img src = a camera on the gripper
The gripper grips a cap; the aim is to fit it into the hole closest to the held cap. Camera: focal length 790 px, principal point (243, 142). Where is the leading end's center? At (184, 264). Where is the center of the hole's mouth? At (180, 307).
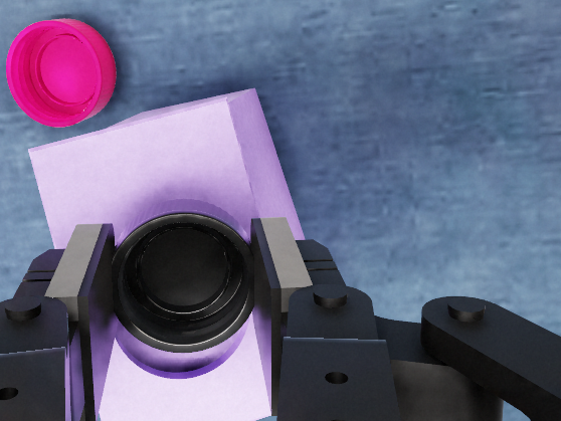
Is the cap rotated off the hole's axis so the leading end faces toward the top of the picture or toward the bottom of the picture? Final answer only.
up
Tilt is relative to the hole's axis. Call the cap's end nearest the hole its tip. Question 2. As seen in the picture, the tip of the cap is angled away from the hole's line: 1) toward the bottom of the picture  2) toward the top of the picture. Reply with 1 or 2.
2
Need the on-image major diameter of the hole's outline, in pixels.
144
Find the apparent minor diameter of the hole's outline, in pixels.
139
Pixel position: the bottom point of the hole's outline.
(180, 379)
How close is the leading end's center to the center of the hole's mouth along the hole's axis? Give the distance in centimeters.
Hard to tell from nearly end-on: probably 0.1 to 1.9 cm. A side view would settle it.
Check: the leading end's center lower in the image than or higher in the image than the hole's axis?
higher
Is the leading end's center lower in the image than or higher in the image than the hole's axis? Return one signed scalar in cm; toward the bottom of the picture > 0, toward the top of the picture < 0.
-1.0
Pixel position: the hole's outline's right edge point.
(250, 306)
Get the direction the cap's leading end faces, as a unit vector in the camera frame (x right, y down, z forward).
[-0.07, -0.23, 0.97]
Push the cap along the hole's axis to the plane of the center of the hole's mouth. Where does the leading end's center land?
(182, 261)
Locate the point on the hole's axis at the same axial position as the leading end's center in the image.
(182, 311)
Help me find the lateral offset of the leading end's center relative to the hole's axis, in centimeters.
1.0
